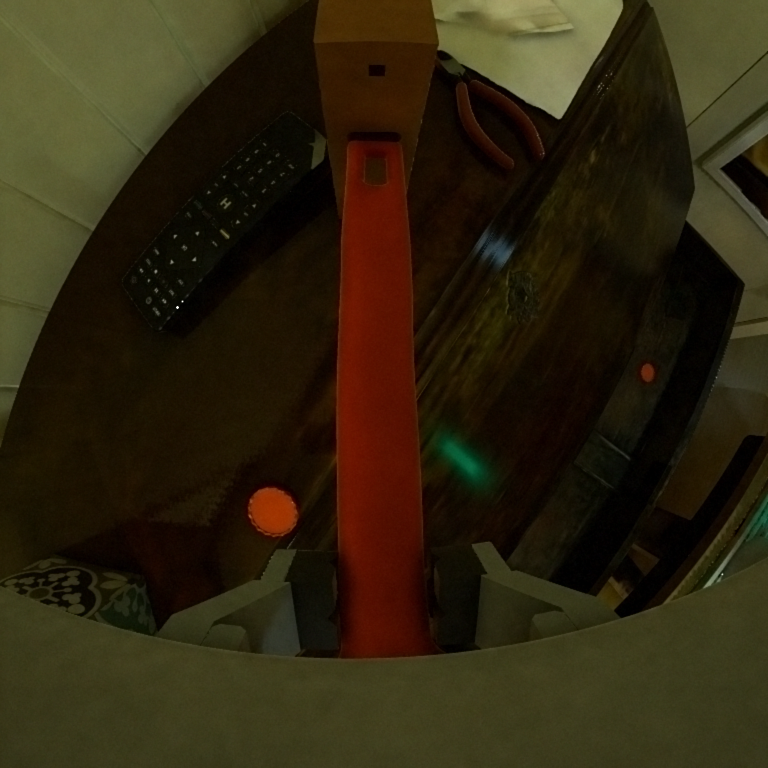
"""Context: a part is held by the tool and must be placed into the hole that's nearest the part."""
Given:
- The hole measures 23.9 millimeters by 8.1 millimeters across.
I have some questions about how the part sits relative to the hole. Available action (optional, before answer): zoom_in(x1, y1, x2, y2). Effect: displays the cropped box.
zoom_in(240, 50, 490, 300)
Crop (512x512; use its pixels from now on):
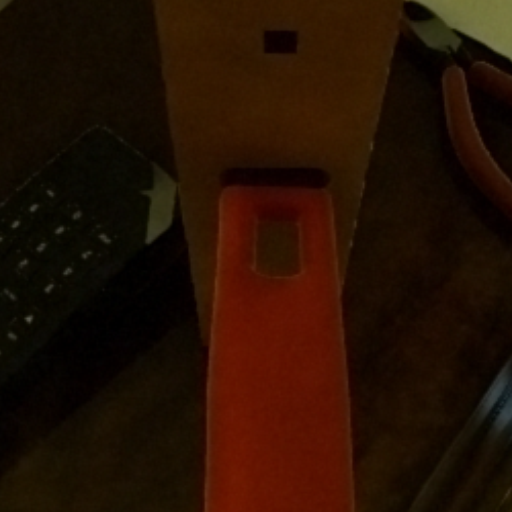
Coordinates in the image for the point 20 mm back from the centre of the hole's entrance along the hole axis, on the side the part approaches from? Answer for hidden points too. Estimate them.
(276, 253)
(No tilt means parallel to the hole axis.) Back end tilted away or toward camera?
toward
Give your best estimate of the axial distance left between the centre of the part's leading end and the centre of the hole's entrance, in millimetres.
7.7 mm
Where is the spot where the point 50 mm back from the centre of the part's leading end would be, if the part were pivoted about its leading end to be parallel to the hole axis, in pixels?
(280, 414)
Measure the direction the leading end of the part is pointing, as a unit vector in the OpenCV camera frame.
[-0.03, -0.92, 0.40]
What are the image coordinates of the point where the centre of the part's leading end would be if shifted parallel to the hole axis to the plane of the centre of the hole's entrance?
(275, 166)
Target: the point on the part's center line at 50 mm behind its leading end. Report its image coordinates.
(279, 353)
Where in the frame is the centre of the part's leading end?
(276, 194)
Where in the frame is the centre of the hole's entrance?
(274, 178)
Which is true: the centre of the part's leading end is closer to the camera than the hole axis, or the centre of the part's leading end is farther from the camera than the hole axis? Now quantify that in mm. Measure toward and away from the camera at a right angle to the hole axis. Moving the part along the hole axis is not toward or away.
Closer, 4.4 mm
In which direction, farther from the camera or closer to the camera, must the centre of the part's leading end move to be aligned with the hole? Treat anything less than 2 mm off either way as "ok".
Farther
